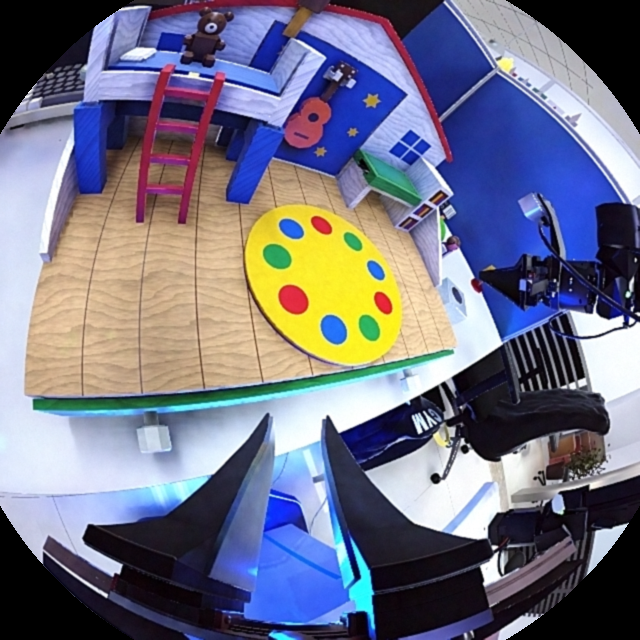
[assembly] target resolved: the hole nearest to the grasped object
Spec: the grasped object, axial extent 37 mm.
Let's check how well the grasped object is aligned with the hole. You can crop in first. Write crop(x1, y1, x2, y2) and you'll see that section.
crop(400, 240, 500, 340)
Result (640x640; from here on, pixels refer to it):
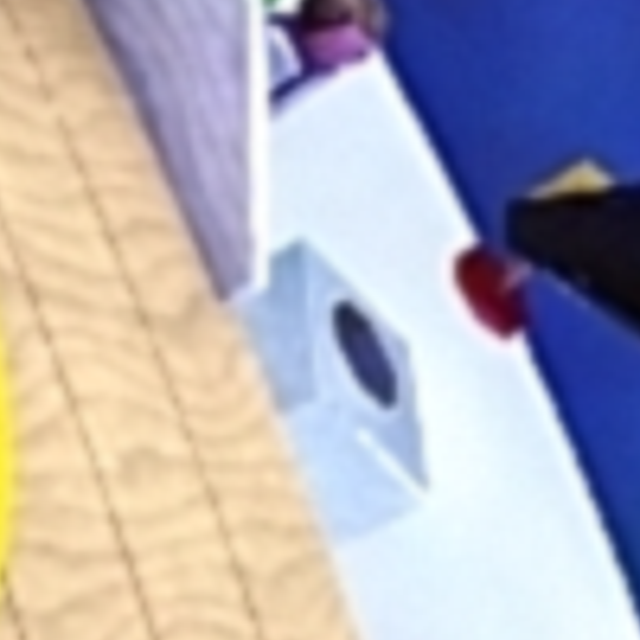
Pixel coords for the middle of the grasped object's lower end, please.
[485, 297]
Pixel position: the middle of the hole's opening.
[366, 354]
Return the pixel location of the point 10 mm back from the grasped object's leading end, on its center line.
[517, 272]
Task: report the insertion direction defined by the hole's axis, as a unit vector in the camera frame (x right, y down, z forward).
[-0.51, 0.39, 0.76]
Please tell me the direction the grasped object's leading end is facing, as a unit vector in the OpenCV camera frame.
[-0.33, 0.45, 0.83]
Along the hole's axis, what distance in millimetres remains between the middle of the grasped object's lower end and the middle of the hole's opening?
33.3 mm
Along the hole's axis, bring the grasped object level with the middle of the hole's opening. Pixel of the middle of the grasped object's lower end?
[365, 364]
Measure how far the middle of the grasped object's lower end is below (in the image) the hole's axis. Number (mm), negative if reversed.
1.9
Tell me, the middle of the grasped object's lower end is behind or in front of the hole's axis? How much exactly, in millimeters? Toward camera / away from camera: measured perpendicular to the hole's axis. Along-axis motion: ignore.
Unclear from this view: probably between 19.0 mm in front and 1.0 mm in front. I'd look again from closer, or from another side.
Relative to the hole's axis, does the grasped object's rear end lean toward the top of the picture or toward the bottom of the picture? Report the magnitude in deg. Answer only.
6.9° up
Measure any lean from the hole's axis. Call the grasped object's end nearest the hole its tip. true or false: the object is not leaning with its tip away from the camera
false
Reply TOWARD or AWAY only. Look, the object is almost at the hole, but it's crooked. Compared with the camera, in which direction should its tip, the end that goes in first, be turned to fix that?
TOWARD
